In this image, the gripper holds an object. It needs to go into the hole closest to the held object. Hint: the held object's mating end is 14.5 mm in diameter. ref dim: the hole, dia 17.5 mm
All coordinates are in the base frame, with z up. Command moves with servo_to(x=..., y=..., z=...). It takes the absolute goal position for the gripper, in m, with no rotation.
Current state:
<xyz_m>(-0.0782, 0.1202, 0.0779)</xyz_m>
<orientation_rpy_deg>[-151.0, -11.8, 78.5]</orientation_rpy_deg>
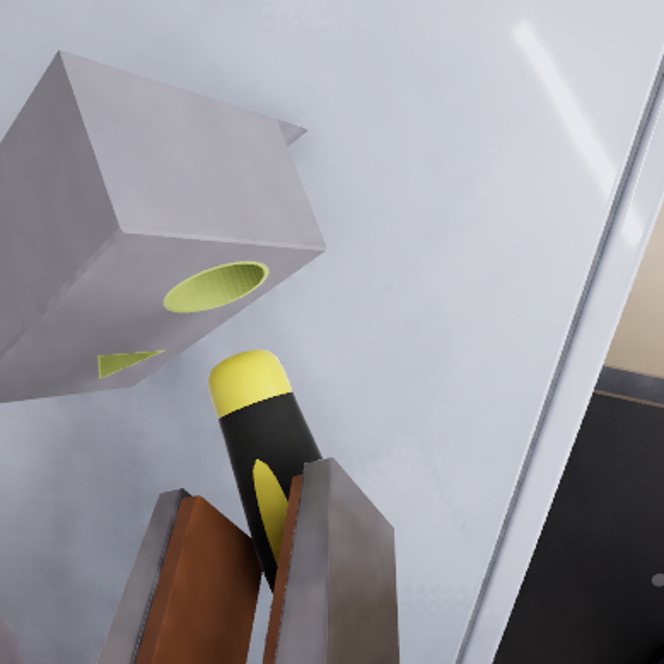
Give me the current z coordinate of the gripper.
0.0779 m

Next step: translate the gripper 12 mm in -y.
servo_to(x=-0.0782, y=0.1082, z=0.0779)

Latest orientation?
[-151.0, -11.8, 78.5]
